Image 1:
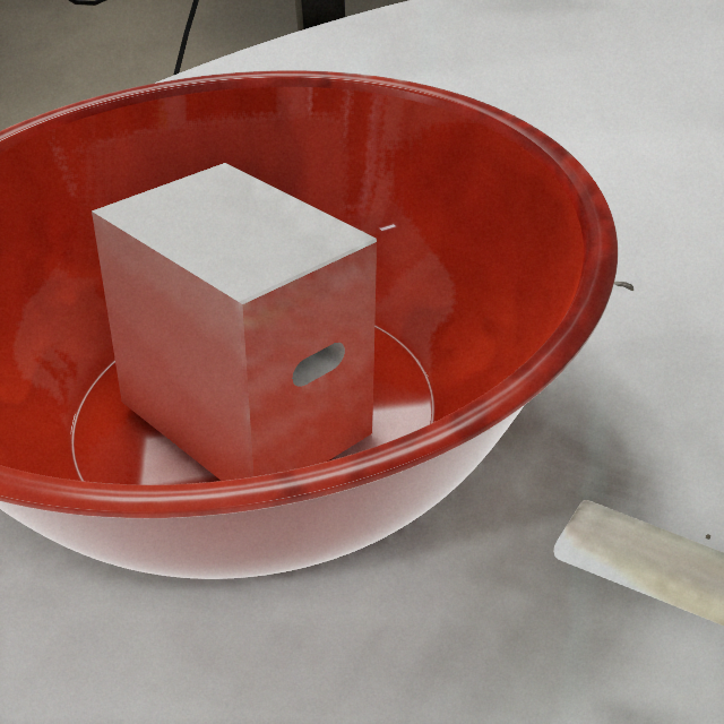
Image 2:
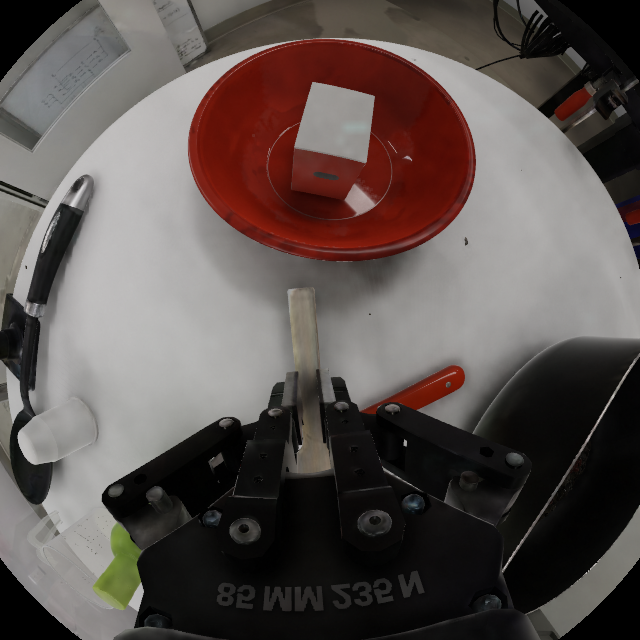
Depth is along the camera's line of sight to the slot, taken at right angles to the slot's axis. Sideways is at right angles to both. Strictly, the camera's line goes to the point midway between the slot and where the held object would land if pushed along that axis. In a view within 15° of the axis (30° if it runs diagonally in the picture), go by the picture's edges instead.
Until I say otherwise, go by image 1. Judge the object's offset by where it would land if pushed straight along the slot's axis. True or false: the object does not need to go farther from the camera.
False
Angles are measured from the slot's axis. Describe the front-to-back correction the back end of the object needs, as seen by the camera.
Leaning toward the camera
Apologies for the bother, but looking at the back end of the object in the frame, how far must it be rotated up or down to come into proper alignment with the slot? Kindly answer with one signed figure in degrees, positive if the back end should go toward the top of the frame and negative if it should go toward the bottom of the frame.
-11°
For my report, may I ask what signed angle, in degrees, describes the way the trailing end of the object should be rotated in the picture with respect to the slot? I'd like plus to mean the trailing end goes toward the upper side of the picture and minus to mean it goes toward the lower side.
-11°
